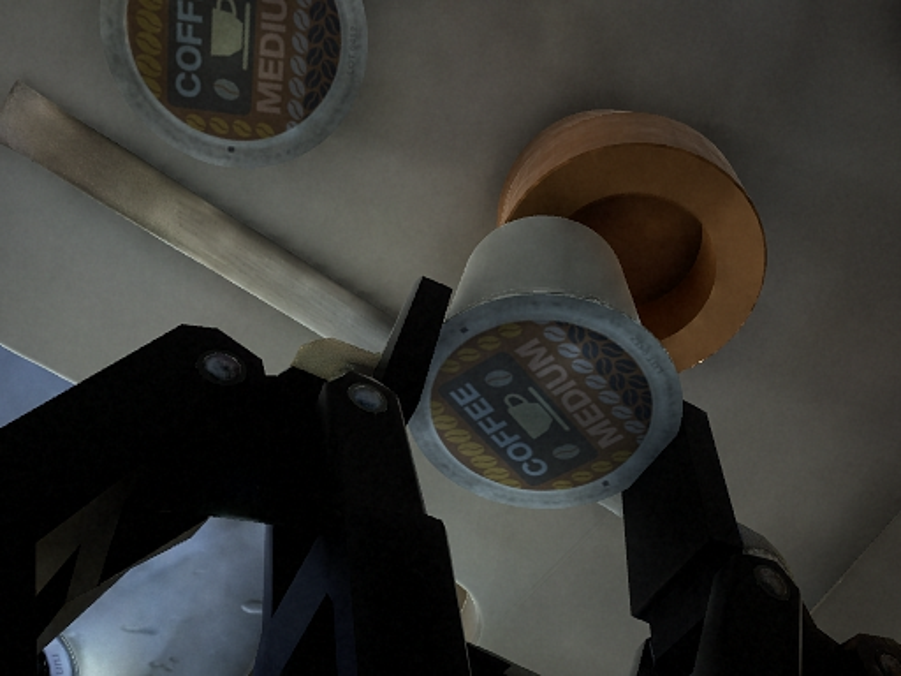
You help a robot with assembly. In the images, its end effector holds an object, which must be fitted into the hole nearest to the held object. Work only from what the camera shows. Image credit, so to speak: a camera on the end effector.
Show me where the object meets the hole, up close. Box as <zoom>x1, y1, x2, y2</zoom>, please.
<zoom>310, 60, 800, 550</zoom>
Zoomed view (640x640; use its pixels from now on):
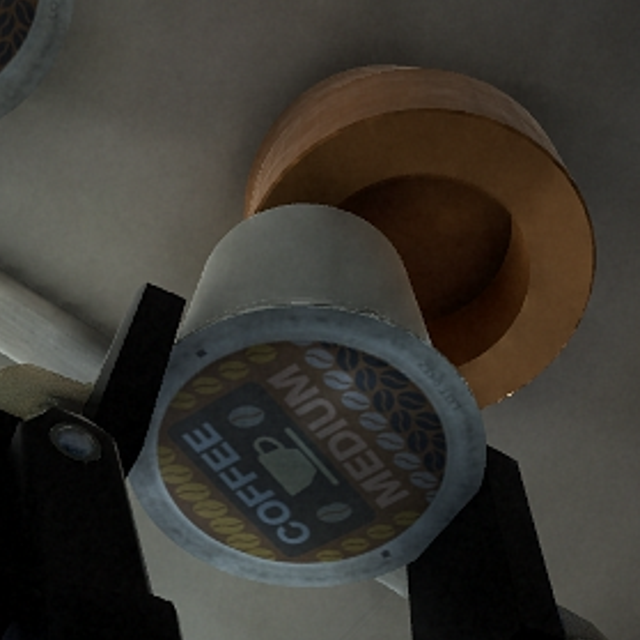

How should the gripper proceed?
Swing the object's tail end 4 deg towards the camera, pivoting on its leading end. Move the object 19.7 mm right and 3.8 mm away from the camera. Then push it straight in.
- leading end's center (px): [303, 296]
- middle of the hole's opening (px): [413, 280]
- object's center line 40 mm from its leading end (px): [300, 438]
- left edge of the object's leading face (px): [201, 304]
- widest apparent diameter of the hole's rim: 230 px
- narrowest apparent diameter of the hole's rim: 201 px
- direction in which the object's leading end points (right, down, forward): [0.11, -0.57, 0.82]
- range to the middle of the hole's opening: 18.8 cm
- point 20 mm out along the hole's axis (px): [422, 334]
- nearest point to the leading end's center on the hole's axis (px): [417, 307]
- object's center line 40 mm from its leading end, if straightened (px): [297, 424]
